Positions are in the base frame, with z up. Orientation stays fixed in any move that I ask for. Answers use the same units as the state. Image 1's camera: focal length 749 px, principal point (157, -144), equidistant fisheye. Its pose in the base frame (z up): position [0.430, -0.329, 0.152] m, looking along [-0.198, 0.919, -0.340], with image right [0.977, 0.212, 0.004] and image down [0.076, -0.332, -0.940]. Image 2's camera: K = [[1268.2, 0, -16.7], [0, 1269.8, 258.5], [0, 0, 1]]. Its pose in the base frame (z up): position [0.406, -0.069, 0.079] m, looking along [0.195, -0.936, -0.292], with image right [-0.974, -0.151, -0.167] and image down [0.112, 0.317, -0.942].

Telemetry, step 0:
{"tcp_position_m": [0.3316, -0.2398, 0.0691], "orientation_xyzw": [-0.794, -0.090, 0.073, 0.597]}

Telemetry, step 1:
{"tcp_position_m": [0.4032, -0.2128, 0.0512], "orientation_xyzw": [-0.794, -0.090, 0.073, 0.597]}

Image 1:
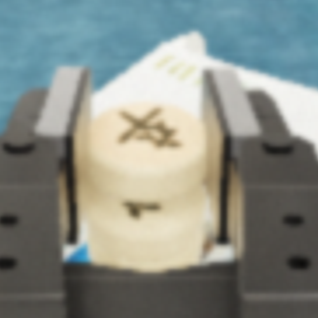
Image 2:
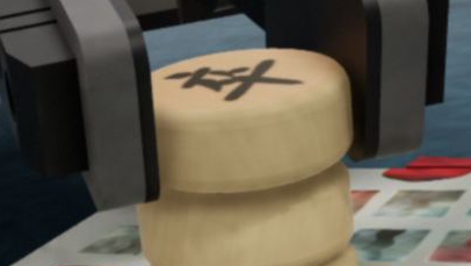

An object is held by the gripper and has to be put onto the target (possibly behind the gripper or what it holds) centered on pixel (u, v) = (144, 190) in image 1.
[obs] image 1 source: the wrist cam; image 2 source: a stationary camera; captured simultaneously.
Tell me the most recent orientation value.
[-0.794, -0.090, 0.073, 0.597]
